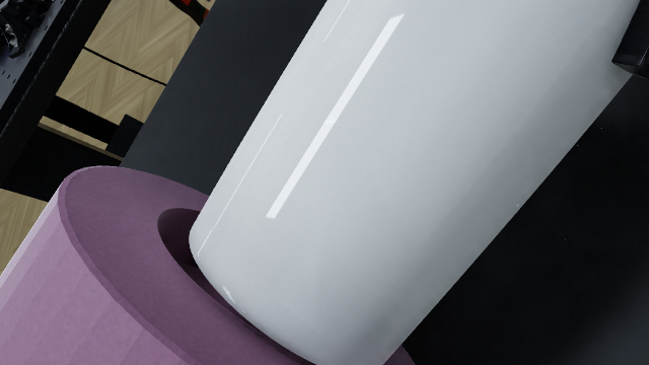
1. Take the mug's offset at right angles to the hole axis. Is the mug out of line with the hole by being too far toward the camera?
Yes
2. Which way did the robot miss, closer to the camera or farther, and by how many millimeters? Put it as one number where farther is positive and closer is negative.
-8.6 mm
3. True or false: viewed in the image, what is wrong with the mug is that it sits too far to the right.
True
